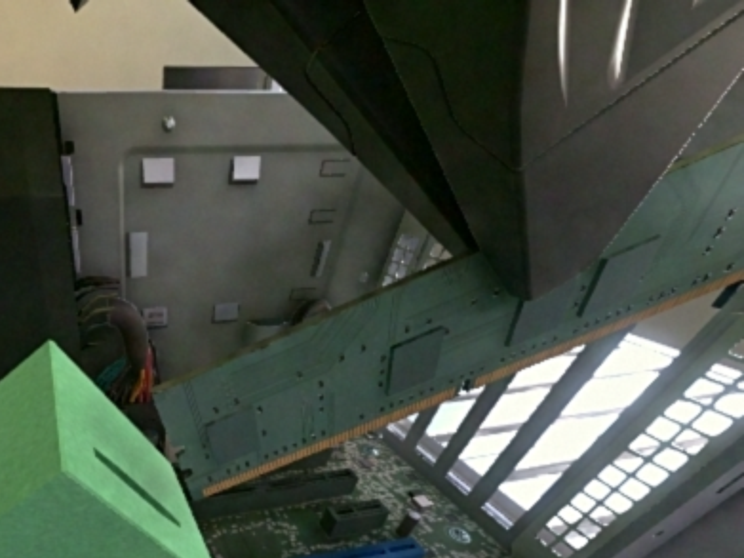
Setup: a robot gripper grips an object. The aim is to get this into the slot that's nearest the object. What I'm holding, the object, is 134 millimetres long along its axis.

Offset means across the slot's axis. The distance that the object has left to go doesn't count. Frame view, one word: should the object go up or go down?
down
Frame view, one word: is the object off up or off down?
up
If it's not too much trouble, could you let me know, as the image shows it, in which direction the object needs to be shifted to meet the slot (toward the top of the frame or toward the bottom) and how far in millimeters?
Toward the bottom of the frame, 3 mm
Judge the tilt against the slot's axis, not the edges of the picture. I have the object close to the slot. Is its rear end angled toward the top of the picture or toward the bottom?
Bottom
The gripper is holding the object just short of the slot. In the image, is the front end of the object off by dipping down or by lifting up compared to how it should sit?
up
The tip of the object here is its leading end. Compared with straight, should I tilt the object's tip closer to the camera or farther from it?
Farther from the camera.
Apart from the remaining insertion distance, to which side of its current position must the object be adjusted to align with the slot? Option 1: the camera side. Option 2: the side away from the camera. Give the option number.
2
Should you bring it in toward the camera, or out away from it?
Out away from it
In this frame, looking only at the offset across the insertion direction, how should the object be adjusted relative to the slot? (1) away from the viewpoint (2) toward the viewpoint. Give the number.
1
